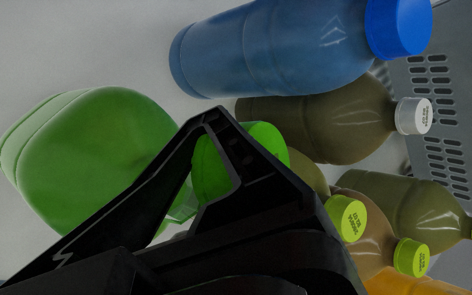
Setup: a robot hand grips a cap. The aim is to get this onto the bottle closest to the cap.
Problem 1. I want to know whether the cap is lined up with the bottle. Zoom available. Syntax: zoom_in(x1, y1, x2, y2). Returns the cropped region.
zoom_in(120, 40, 350, 270)
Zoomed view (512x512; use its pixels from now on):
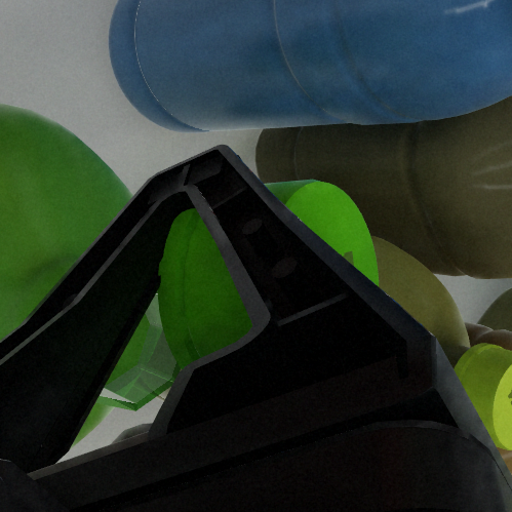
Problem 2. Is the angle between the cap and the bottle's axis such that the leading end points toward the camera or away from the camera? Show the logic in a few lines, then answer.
Leading end at (231, 288)
10 mm back along its center line: (284, 287)
If it were straight, that would be at (271, 297)
The difference has a component of 12.0 px away from the camera
At about 5.36 px/mm, that's 12.0 / 5.36 = 2.2 mm
Its back end leans asin(2.2 / 10) = 13° that way, so its leading end points toward the camera
Answer: Toward
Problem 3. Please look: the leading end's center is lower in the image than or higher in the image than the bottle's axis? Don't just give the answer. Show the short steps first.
Leading end at (231, 288), bottle at (133, 344)
Gap along the axis ≈ 34.4 mm
Pushed straight on, it lands at (126, 265)
Its miss has a component of 73.7 px up in the image
Scale that way ≈ 5.34 px/mm
Offset = 73.7 / 5.34 = 13.8 mm
Answer: Higher
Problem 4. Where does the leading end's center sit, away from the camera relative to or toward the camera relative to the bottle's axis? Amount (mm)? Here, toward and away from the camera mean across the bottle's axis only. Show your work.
Leading end at (231, 288), bottle at (133, 344)
Gap along the axis ≈ 34.4 mm
Pushed straight on, it lands at (126, 265)
Its miss has a component of 30.3 px toward the camera
Scale that way ≈ 4.65 px/mm
Offset = 30.3 / 4.65 = 6.5 mm
Answer: Toward, 6.5 mm
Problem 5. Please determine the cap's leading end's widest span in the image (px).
212 px
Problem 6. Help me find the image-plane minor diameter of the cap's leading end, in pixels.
133 px
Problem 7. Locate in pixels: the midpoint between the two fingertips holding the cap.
(247, 245)
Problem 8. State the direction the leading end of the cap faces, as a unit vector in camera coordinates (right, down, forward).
[-0.80, 0.06, 0.60]
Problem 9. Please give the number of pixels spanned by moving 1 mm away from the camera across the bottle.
4.6
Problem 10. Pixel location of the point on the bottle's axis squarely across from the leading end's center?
(238, 384)
